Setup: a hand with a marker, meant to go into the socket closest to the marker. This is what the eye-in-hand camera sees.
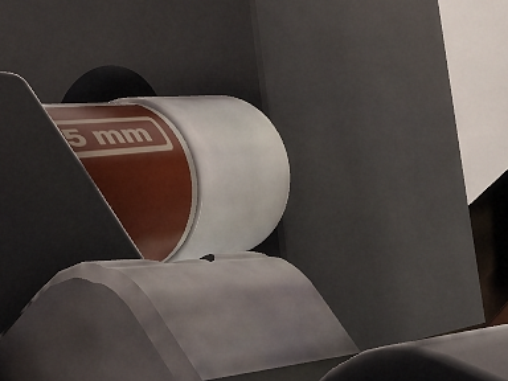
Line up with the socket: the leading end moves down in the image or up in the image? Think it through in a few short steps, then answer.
Leading end at (223, 174), socket at (107, 141)
Gap along the axis ≈ 2.3 mm
Pushed straight in, it lands at (234, 174)
Its miss has a component of 30.7 px down in the image
Scale that way ≈ 8.34 px/mm
Offset = 30.7 / 8.34 = 3.7 mm
Answer: Up
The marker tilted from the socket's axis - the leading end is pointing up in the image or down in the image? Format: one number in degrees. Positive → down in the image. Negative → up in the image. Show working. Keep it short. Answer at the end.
Leading end at (223, 174)
10 mm back along its center line: (170, 181)
If it were straight, that would be at (168, 174)
The difference has a component of 6.6 px down in the image
At about 9.4 px/mm, that's 6.6 / 9.4 = 0.7 mm
Its rear end leans asin(0.7 / 10) = 4° that way, so its leading end points up in the image
Answer: -4
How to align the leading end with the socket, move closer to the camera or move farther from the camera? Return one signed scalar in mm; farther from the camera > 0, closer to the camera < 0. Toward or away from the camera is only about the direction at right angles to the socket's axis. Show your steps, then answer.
Leading end at (223, 174), socket at (107, 141)
Gap along the axis ≈ 2.3 mm
Pushed straight in, it lands at (234, 174)
Its miss has a component of 127.6 px closer to the camera
Scale that way ≈ 6.56 px/mm
Offset = 127.6 / 6.56 = 19.5 mm
Answer: 19.5
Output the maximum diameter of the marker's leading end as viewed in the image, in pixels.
159
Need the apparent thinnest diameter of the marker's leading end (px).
131
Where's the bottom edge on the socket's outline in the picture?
(105, 218)
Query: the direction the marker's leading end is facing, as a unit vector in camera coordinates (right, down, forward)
[0.56, -0.02, 0.82]
